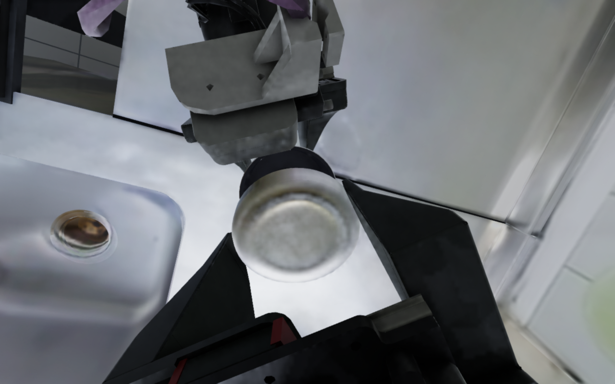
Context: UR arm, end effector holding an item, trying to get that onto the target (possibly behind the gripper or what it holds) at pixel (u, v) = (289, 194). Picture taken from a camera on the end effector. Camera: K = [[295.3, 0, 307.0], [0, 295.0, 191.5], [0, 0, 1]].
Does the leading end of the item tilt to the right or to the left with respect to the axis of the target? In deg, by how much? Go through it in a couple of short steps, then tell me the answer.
Leading end at (296, 223)
10 mm back along its center line: (297, 234)
If it were straight, that would be at (298, 231)
The difference has a component of 2.3 px to the left
At about 2.0 px/mm, that's 2.3 / 2.0 = 1.2 mm
Its tail end leans asin(1.2 / 10) = 7° that way, so its leading end points to the right
So: 7° right

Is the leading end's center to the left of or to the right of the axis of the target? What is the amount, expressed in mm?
1.7 mm left

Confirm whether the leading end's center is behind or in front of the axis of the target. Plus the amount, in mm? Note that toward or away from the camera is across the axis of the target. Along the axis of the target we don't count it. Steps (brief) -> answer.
Leading end at (296, 223), target at (289, 194)
Gap along the axis ≈ 32.0 mm
Pushed straight on, it lands at (289, 202)
Its miss has a component of 7.6 px away from the viewer
Scale that way ≈ 1.48 px/mm
Offset = 7.6 / 1.48 = 5.1 mm
So: 5.1 mm behind

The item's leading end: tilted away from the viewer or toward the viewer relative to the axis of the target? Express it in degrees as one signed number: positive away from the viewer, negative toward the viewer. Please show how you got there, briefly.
If it were straight, the item would be seen about 25° from end-on
It's seen about 34° from end-on
Its tail end leans 34 - 25 = 9° away from the viewer, so its leading end points toward the viewer
So: -9

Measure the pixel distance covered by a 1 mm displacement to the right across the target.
1.6

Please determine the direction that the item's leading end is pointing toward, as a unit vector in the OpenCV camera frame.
[-0.09, -0.47, 0.88]

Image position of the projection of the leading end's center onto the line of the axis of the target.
(296, 214)
